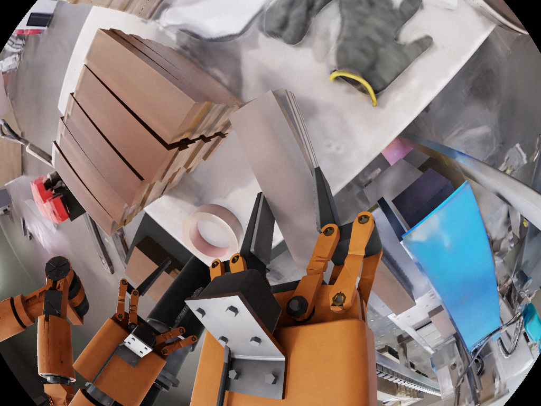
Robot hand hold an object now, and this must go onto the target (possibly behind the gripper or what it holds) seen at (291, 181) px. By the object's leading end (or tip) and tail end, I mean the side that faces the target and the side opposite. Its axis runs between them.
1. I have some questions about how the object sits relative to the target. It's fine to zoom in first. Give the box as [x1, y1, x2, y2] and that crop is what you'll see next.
[130, 10, 460, 340]
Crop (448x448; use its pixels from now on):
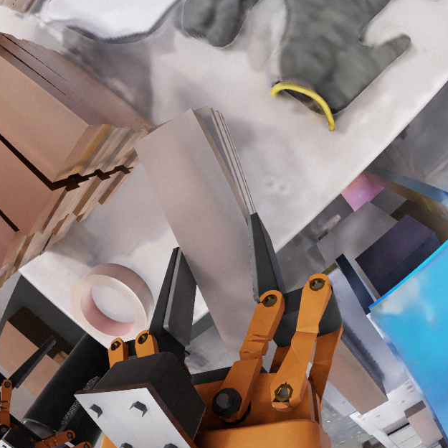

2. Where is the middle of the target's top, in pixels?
(219, 232)

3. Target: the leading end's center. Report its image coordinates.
(226, 248)

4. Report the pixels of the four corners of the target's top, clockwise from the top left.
(146, 129), (207, 105), (278, 321), (226, 332)

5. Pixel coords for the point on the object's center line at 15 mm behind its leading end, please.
(221, 253)

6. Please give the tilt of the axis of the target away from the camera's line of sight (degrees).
20 degrees

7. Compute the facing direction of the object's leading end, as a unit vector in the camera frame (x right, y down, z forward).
[0.35, -0.25, 0.90]

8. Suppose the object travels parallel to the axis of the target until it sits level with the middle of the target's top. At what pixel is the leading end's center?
(229, 236)

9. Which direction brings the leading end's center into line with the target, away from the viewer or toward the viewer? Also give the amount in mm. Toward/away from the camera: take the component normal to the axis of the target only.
toward, 1.2 mm

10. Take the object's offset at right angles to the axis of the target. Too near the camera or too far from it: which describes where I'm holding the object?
Too far from it.

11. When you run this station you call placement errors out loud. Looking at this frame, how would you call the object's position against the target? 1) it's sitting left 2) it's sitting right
2

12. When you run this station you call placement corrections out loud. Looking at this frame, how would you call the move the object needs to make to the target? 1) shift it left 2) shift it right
1

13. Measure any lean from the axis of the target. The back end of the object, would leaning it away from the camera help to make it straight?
Yes

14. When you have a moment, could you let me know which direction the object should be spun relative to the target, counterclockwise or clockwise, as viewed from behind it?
Clockwise

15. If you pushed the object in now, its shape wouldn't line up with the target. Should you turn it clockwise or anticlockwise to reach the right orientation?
Turn it clockwise.
